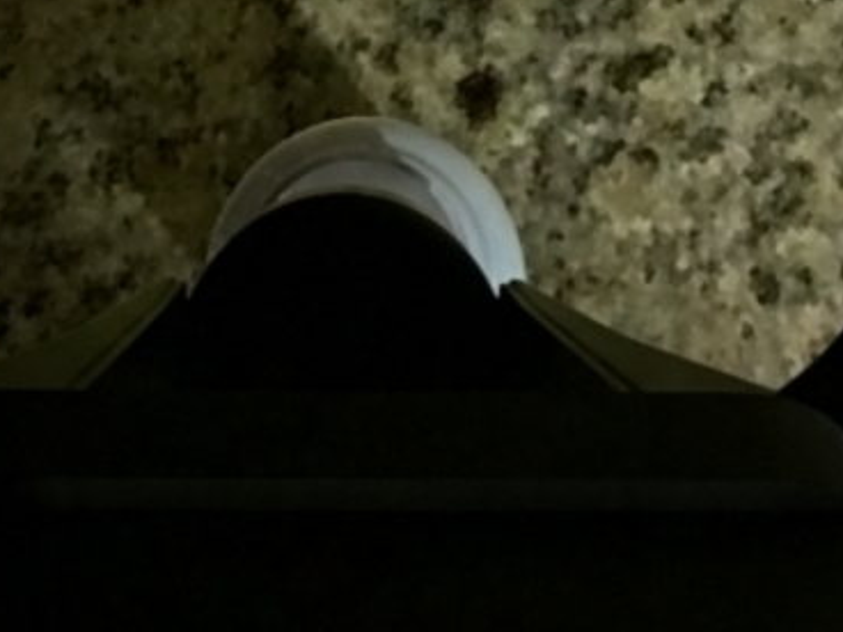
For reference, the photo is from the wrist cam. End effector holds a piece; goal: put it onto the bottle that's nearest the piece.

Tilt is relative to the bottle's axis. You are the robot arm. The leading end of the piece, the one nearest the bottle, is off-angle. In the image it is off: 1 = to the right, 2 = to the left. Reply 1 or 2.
2

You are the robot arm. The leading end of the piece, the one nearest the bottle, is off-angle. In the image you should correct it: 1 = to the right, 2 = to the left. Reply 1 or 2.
1

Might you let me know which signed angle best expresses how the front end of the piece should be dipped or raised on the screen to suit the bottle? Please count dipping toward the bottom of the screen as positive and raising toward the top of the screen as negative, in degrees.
+13°

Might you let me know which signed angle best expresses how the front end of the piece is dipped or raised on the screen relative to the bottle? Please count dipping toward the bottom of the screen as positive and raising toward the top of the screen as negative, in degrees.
-13°

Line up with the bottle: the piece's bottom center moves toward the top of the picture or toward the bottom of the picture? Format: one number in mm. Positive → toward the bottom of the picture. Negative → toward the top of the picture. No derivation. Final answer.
-9.9

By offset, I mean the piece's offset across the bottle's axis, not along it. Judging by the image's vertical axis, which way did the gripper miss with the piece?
Down

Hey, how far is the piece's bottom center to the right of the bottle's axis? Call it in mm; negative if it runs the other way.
-1.2

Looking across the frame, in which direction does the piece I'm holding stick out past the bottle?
To the left.
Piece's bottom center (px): (343, 349)
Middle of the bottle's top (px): (355, 270)
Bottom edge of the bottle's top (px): (355, 401)
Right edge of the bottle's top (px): (472, 270)
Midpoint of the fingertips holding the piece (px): (333, 307)
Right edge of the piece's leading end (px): (499, 347)
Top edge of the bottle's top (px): (356, 150)
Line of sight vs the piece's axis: 12°
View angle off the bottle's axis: 5°
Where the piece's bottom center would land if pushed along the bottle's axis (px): (346, 350)
